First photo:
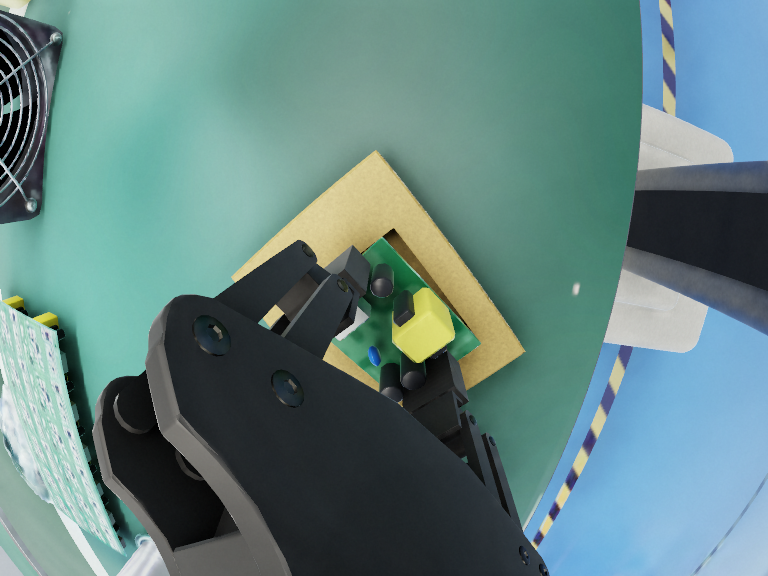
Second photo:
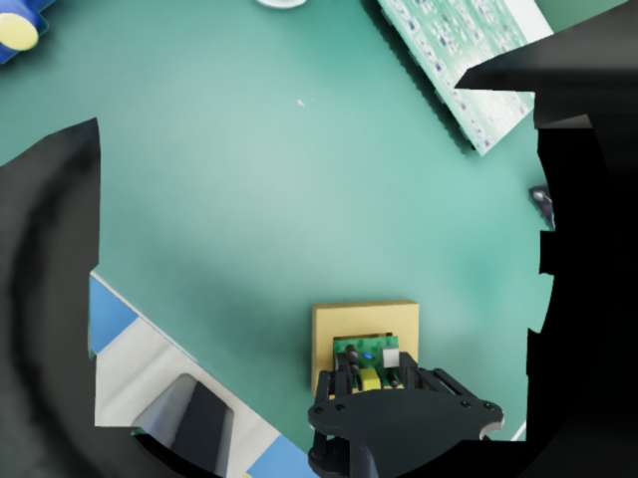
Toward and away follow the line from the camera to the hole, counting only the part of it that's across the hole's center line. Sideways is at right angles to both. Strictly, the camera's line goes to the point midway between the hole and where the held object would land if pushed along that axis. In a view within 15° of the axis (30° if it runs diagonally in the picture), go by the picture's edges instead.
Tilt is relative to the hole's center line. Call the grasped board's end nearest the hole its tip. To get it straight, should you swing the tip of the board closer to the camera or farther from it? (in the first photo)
farther

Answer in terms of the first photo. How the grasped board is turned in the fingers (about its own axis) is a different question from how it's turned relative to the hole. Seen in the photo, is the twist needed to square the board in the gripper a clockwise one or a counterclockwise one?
It's a clockwise twist.

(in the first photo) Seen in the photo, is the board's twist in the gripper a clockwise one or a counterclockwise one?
It's a counterclockwise twist.

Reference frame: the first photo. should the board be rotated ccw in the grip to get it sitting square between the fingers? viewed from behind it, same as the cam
no

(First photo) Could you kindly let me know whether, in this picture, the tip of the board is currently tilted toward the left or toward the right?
The tip is tilted toward the left.

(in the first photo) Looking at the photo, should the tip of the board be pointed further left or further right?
It should be pointed further right.

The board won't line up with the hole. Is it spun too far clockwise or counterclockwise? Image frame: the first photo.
It's spun 4° too far counterclockwise.

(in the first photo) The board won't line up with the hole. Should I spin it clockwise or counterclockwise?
Spin it 4° clockwise.
